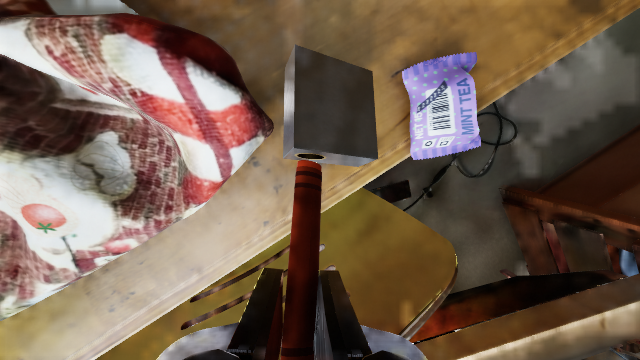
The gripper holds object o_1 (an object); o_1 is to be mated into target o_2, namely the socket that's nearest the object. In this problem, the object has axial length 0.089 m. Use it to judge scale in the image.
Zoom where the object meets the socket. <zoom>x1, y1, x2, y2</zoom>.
<zoom>210, 100, 380, 270</zoom>
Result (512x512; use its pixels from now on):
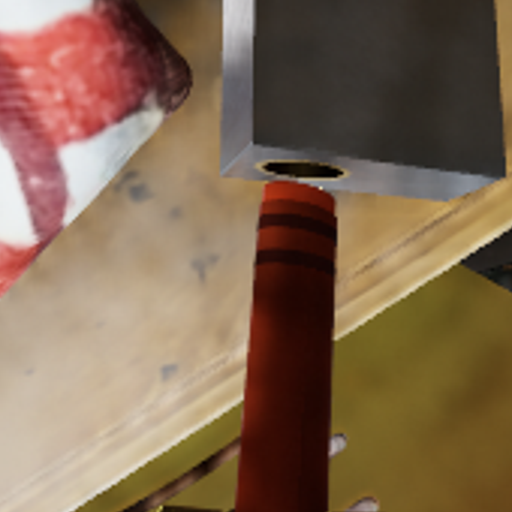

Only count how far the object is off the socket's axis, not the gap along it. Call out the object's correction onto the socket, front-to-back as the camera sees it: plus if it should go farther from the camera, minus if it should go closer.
+3.1 mm

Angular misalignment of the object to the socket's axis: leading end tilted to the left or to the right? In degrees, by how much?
3° right

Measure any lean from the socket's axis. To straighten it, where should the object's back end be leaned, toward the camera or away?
It should be leaned away from the camera.

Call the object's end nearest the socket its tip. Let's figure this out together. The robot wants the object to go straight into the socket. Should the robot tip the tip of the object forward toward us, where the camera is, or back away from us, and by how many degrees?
Forward toward us, 11 degrees.

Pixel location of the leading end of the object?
(300, 192)

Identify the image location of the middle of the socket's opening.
(303, 170)

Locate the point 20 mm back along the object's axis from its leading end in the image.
(292, 326)

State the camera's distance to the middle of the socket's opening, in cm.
9.7 cm

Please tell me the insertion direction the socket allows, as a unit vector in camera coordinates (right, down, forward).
[-0.01, -0.98, 0.19]

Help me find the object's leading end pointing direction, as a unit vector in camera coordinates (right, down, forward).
[0.03, -0.92, 0.38]

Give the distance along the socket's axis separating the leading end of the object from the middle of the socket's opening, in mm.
4.2

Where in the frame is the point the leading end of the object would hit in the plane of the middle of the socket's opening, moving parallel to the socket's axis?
(300, 164)

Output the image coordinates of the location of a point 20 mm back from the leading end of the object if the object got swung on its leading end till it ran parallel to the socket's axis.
(300, 331)
